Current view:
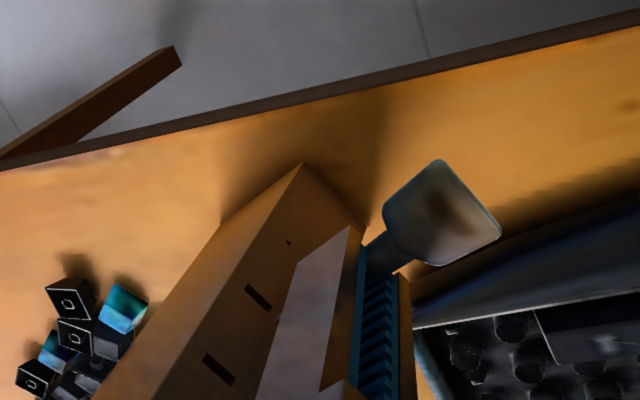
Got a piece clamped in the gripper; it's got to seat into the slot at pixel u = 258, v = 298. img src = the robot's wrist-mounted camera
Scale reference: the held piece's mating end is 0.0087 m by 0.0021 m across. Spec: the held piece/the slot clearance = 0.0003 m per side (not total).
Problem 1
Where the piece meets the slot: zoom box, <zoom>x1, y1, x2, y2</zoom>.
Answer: <zoom>190, 240, 350, 400</zoom>
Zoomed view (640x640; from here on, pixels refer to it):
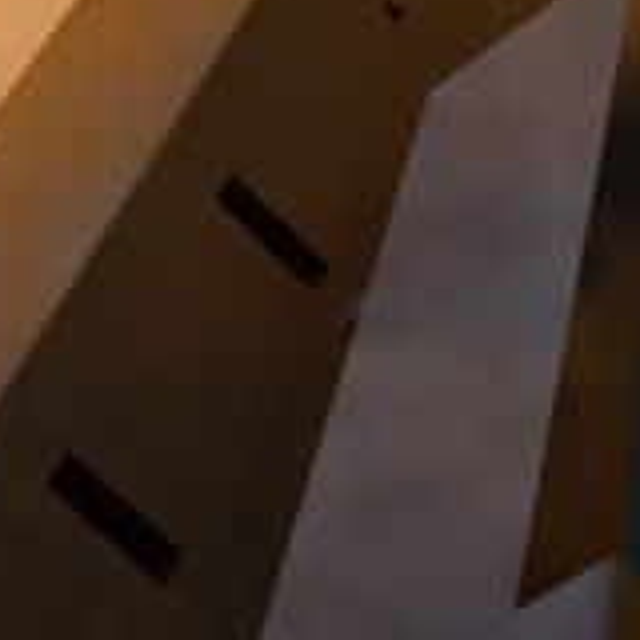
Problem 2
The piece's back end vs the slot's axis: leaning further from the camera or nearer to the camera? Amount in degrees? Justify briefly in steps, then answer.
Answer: If it were straight, the piece would be seen about 47° from end-on
It's seen about 52° from end-on
Its back end leans 52 - 47 = 5° further from the camera, so its leading end points nearer to the camera
Final answer: 5 degrees further
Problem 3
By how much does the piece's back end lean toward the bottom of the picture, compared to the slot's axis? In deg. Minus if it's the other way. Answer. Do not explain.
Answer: -3
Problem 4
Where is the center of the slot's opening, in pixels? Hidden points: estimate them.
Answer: (274, 234)
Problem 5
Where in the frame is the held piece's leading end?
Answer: (368, 344)
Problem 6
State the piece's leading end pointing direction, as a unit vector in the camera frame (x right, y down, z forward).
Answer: [-0.69, 0.55, 0.47]
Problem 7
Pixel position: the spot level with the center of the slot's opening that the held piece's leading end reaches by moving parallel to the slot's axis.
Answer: (328, 367)
